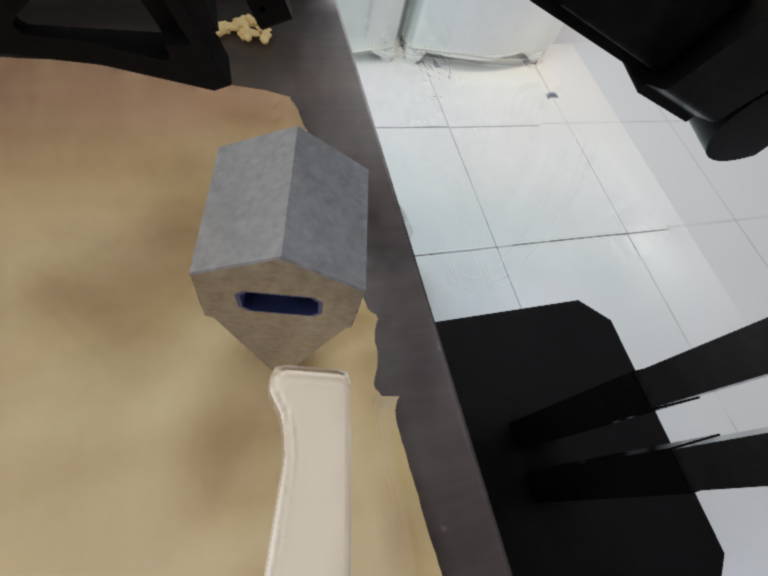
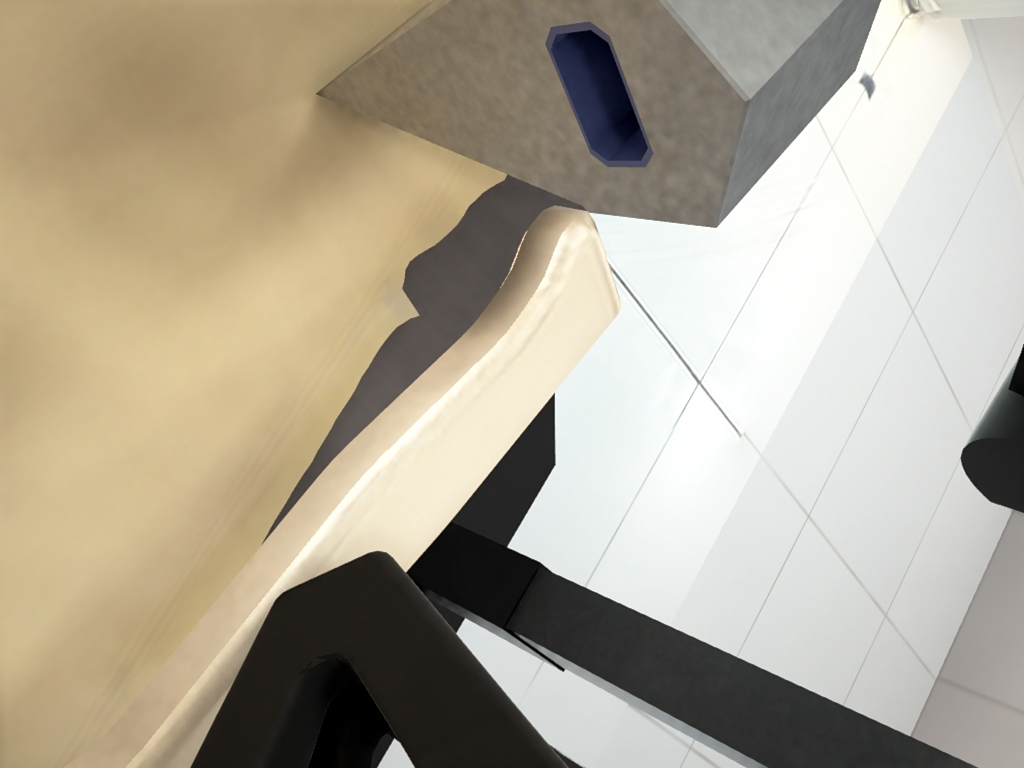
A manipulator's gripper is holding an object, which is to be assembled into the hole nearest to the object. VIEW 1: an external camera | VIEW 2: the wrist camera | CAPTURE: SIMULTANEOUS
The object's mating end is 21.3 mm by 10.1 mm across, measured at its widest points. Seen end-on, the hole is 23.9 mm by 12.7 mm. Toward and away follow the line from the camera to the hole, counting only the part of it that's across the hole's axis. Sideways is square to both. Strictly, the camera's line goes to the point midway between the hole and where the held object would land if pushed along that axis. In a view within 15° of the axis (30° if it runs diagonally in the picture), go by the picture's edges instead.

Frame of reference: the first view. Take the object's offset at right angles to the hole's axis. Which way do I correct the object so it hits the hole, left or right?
left
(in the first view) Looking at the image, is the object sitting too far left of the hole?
No
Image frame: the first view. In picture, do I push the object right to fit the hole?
No
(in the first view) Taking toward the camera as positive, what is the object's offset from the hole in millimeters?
13 mm
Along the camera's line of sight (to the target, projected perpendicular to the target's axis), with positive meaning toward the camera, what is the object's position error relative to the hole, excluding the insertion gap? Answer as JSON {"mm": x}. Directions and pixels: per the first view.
{"mm": 13}
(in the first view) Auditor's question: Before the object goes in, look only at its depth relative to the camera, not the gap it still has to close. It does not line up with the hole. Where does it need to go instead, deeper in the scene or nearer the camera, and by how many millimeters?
Deeper in the scene, 13 mm
